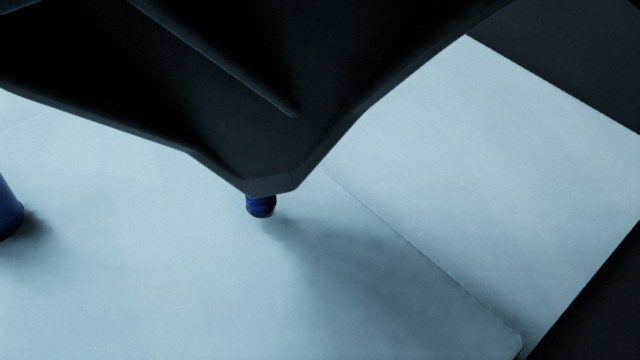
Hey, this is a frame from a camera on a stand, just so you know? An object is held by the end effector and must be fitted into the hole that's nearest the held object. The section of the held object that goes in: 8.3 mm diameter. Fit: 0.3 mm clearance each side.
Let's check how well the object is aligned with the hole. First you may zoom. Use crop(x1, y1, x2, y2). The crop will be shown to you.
crop(210, 160, 310, 260)
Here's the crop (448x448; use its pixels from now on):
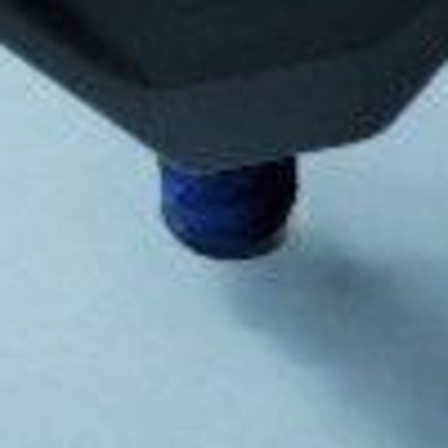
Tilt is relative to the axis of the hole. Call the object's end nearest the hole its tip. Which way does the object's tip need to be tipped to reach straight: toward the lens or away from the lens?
Toward the lens, by 7°.
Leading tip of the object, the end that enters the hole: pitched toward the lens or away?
Away
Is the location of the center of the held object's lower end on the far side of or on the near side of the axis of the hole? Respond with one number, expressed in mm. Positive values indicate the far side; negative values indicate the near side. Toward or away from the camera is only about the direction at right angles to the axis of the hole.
-4.1
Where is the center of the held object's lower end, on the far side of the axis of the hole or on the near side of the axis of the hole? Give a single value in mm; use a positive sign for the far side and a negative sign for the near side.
-4.1
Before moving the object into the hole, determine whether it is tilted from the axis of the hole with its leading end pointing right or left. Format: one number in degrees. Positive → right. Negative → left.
1
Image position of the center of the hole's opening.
(234, 201)
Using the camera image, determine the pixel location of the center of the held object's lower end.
(230, 190)
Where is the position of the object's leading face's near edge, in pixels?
(233, 251)
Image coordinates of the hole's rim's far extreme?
(231, 146)
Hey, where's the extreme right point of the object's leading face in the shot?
(299, 186)
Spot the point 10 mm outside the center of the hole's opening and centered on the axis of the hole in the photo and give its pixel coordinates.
(230, 102)
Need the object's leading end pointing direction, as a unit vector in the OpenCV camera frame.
[-0.05, 0.53, 0.85]
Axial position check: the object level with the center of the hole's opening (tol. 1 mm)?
no
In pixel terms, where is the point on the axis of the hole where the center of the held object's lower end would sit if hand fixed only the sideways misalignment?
(231, 137)
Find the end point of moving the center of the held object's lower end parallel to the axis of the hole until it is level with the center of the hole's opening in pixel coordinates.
(233, 254)
